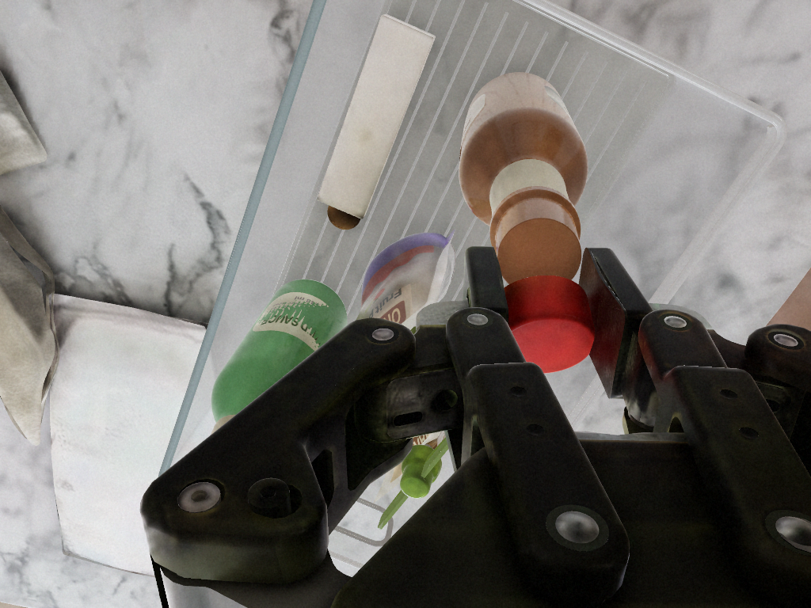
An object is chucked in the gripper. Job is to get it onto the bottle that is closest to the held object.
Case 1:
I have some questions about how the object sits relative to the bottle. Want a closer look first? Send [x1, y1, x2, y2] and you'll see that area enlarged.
[380, 160, 620, 400]
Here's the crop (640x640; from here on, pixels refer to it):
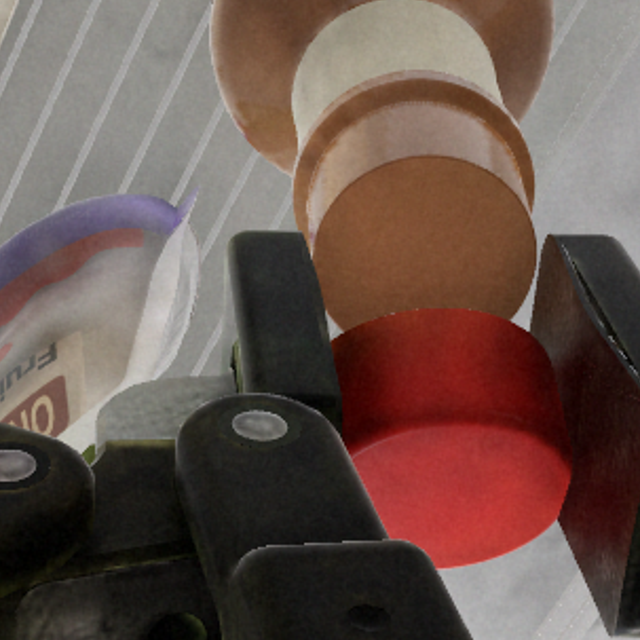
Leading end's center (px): (421, 393)
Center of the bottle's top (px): (422, 261)
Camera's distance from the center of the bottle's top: 18.1 cm
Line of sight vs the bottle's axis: 23 degrees
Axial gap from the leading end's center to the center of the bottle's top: 16 mm
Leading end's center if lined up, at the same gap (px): (431, 328)
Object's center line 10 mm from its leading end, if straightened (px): (427, 444)
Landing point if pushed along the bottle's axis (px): (413, 322)

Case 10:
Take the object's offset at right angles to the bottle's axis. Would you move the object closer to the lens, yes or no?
Yes

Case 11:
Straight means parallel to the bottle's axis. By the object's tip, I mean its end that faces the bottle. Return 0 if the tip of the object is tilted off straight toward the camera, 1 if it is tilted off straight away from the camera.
0

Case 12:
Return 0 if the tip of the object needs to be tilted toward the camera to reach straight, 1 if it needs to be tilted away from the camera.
1
